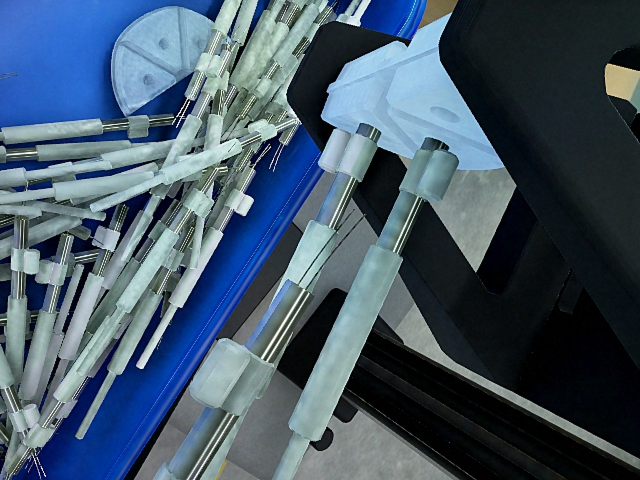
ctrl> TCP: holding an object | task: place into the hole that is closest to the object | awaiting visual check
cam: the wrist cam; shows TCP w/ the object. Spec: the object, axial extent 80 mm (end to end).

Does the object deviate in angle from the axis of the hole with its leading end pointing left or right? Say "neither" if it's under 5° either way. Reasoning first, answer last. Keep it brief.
Leading end at (359, 211)
30 mm back along its center line: (202, 458)
If it were straight, that would be at (236, 475)
The difference has a component of 37.1 px left
At about 9.82 px/mm, that's 37.1 / 9.82 = 3.8 mm
Its tail end leans asin(3.8 / 30) = 7° that way, so its leading end points right
Final answer: right

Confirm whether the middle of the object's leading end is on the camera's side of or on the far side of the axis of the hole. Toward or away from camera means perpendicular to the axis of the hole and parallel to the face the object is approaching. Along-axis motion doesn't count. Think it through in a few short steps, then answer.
Leading end at (359, 211), hole at (445, 112)
Gap along the axis ≈ 15.1 mm
Pushed straight in, it lands at (419, 83)
Its miss has a component of 15.5 px towards the camera
Scale that way ≈ 3.33 px/mm
Offset = 15.5 / 3.33 = 4.7 mm
Final answer: camera's side
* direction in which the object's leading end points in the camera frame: [0.54, -0.84, 0.07]
